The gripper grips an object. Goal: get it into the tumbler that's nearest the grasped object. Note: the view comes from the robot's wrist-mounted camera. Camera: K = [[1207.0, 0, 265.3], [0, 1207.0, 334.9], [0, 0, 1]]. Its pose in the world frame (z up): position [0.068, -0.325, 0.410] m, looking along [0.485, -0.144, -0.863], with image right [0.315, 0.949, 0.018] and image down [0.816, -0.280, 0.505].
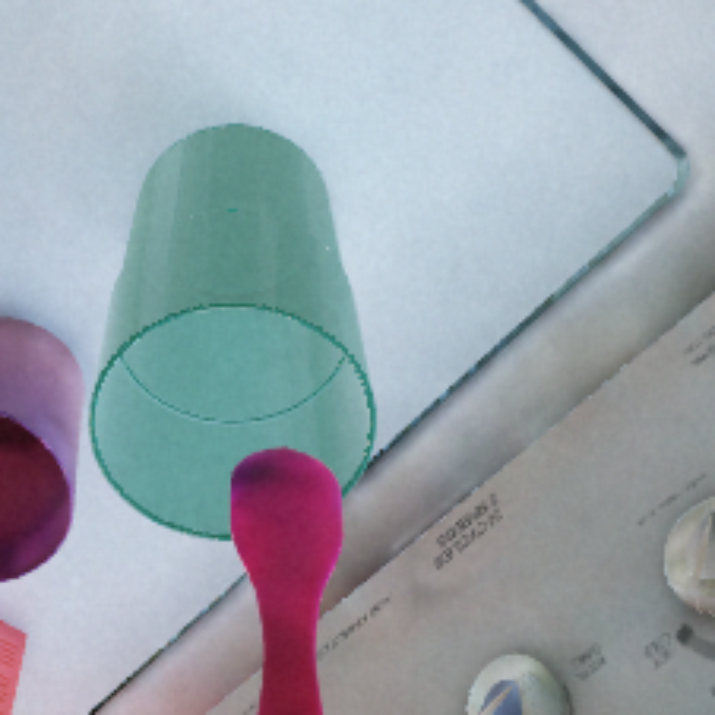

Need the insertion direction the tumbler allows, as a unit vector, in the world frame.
[0.00, 0.00, -1.00]
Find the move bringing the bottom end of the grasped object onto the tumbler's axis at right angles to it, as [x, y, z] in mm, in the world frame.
[-3.9, -13.1, 0.0]
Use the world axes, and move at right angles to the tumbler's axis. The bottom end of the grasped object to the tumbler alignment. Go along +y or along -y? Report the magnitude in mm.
13 mm -y
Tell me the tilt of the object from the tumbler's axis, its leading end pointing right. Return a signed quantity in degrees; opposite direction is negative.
+0.8
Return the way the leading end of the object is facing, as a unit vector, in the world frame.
[0.04, 0.00, -1.00]
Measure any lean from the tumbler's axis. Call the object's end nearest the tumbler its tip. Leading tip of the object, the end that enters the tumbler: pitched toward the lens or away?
Away
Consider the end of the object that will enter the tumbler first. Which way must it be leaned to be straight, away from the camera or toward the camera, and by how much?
Toward the camera, 1.9°
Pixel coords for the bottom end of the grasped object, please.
(284, 451)
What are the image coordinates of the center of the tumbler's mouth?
(232, 429)
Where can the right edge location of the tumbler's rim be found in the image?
(369, 426)
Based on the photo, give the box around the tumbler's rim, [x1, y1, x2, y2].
[95, 310, 369, 534]
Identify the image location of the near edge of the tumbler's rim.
(228, 309)
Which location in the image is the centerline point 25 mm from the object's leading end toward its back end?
(286, 508)
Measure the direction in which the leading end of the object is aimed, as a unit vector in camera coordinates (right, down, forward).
[0.00, -0.48, 0.88]
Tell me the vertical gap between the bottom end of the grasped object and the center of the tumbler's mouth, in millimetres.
11
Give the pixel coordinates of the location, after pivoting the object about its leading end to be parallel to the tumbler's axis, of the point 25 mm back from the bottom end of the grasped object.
(288, 511)
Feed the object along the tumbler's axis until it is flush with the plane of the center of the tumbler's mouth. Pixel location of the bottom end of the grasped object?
(283, 427)
